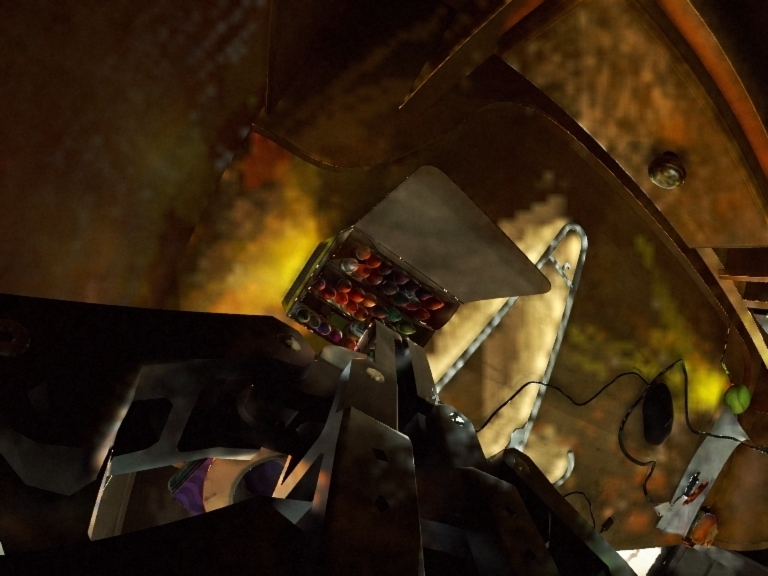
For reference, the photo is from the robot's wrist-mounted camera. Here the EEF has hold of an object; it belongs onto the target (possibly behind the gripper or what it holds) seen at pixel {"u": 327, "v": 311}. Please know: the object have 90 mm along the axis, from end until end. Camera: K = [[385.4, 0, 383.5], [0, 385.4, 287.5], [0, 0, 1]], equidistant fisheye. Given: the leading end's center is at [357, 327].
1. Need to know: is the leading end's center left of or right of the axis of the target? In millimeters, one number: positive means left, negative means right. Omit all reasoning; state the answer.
-1.1
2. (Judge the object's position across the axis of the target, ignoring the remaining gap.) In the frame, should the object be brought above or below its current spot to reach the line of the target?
Below
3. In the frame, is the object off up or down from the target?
up
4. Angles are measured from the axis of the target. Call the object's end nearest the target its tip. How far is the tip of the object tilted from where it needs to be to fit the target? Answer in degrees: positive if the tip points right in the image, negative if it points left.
+6°
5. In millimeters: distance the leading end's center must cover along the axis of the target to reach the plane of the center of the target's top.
Can't tell exactly when looking along the axis: about 76 to 106 mm. A side view would settle it.
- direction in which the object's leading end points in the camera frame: [-0.20, 0.04, 0.98]
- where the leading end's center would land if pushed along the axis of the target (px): [328, 308]
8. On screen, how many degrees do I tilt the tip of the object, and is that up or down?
5°, up
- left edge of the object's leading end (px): [350, 327]
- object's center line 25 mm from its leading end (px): [364, 330]
